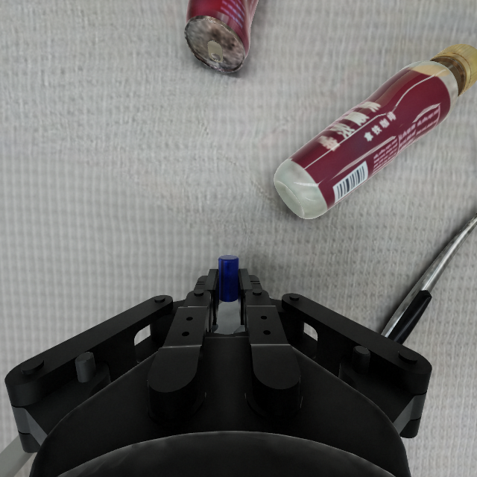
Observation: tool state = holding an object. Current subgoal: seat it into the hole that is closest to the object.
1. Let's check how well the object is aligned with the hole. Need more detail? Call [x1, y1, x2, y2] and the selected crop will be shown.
[180, 250, 310, 380]
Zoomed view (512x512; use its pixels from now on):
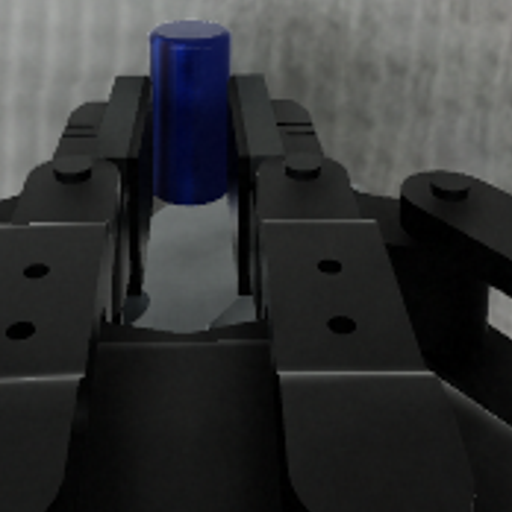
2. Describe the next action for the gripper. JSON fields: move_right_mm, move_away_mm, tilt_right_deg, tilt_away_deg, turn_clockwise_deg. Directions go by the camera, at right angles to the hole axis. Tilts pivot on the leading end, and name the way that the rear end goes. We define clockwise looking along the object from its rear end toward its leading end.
{"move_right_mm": -20.8, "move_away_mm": -0.5, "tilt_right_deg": -10, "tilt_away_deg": 8, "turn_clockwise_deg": 0}
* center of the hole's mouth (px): (96, 312)
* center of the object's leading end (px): (190, 188)
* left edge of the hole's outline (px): (42, 327)
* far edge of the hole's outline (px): (95, 289)
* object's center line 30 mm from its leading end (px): (190, 30)
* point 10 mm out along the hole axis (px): (85, 260)
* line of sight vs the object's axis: 64 deg
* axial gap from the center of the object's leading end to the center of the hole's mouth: 17.9 mm
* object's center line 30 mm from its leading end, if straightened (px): (157, 29)
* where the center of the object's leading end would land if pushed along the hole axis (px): (208, 280)
